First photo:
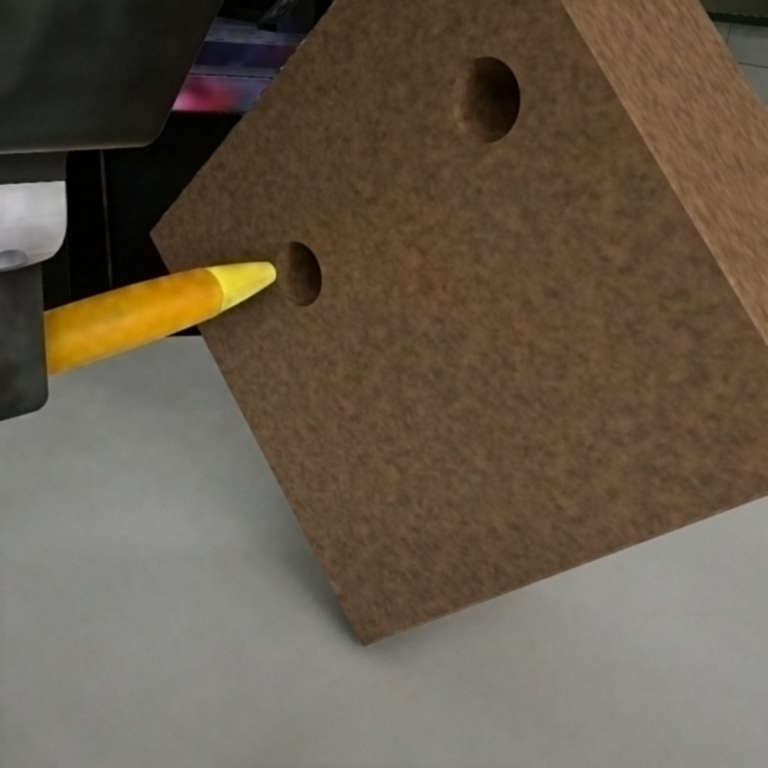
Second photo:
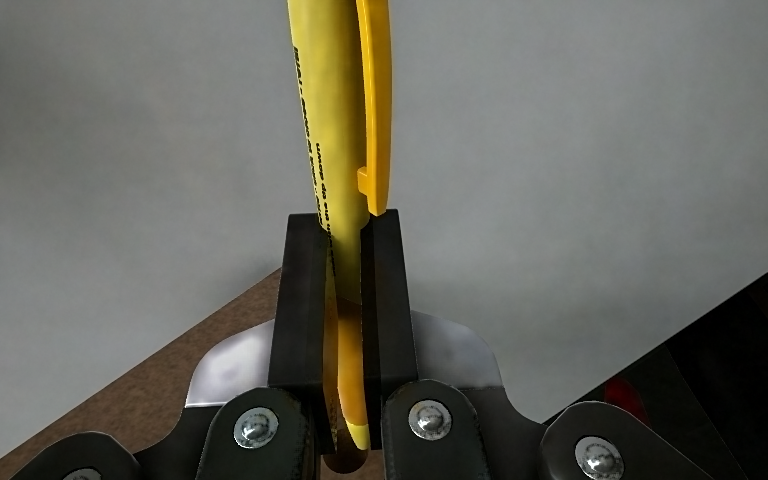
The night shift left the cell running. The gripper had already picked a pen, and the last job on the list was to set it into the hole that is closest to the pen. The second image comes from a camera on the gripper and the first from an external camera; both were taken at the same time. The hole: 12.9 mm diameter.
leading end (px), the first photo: (269, 271)
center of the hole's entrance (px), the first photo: (298, 274)
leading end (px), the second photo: (363, 443)
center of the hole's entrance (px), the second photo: (345, 450)
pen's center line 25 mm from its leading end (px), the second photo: (358, 387)
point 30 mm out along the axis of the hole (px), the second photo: (335, 392)
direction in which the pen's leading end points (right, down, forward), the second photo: [0.02, 0.80, 0.60]
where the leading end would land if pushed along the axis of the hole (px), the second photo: (364, 447)
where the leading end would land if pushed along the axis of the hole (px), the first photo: (279, 269)
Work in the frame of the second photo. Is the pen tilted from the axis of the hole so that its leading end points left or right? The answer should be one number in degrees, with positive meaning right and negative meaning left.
-1.3
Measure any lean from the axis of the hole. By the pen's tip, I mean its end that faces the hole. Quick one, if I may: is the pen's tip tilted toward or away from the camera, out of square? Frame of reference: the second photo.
Toward
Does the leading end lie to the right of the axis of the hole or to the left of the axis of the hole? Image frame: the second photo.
right
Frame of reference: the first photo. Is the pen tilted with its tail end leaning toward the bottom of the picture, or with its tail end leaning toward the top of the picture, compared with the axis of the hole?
down
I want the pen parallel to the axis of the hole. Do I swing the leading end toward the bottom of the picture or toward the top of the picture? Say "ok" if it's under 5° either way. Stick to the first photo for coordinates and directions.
ok
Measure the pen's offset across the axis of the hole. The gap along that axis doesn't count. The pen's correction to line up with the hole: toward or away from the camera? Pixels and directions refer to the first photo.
Toward
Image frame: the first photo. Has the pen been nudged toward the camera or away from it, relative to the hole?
Away from it
